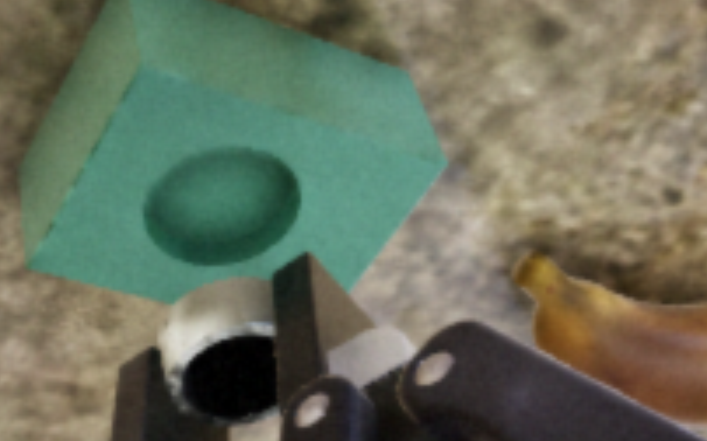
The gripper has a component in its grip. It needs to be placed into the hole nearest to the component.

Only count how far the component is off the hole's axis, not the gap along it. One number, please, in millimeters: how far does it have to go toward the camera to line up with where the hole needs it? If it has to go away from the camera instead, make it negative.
-7.8 mm
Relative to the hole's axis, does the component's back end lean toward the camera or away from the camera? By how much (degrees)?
Toward, 1°
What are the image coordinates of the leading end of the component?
(231, 328)
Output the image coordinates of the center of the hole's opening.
(222, 208)
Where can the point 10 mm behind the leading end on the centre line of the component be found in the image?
(241, 374)
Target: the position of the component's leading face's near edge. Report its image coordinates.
(220, 277)
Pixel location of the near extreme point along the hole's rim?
(209, 149)
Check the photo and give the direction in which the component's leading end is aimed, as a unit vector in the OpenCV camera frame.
[-0.17, -0.66, 0.73]
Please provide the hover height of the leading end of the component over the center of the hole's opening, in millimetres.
36.7 mm
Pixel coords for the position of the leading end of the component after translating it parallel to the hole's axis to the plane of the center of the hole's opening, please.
(200, 182)
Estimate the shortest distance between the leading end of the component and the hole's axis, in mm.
8.4 mm
